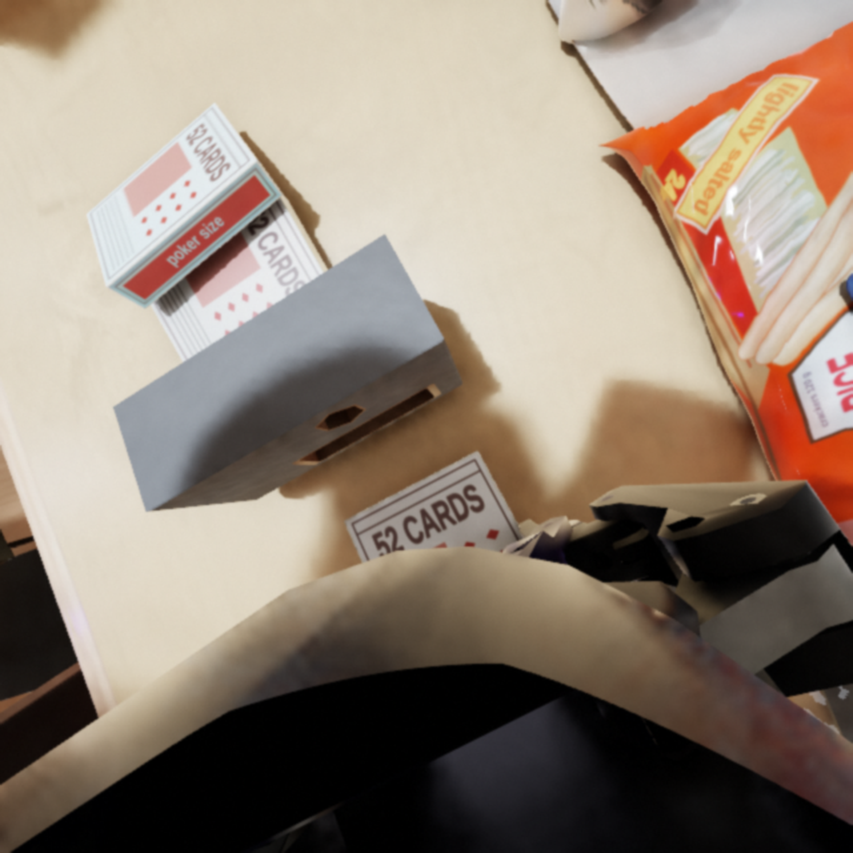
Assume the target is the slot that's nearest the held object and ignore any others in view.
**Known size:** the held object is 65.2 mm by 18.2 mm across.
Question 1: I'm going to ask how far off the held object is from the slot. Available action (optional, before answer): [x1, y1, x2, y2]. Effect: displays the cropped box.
[210, 330, 530, 650]
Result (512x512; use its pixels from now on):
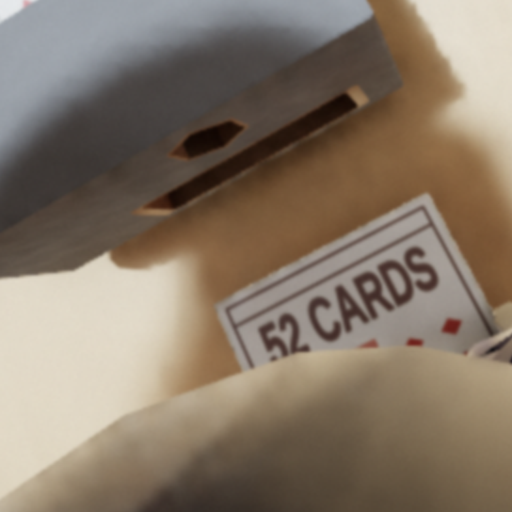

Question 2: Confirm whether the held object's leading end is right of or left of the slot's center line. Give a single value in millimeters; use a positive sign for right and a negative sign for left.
6.6

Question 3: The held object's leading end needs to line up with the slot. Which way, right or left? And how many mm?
left, 6.6 mm

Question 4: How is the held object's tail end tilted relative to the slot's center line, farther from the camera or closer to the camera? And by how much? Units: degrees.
farther, 1 degree

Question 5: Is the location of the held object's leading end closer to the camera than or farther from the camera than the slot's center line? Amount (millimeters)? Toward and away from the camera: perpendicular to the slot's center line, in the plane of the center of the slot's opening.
Unclear from this view: somewhere between 0.0 mm and 10.0 mm farther. A closer look or another angle would help.

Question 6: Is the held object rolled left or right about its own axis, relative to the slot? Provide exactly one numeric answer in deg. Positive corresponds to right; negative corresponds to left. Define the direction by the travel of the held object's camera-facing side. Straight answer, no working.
6

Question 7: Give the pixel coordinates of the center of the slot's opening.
(253, 155)

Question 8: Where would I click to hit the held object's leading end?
(324, 248)

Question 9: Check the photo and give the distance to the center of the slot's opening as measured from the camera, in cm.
16.8 cm

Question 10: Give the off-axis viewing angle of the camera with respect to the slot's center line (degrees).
74 degrees

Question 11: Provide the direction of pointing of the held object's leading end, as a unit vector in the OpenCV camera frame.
[-0.45, -0.87, 0.19]

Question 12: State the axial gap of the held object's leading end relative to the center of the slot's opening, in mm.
32.7 mm

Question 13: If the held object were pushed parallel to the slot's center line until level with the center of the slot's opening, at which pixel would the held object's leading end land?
(275, 148)

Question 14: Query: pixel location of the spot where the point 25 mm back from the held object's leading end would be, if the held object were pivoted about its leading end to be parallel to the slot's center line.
(364, 331)
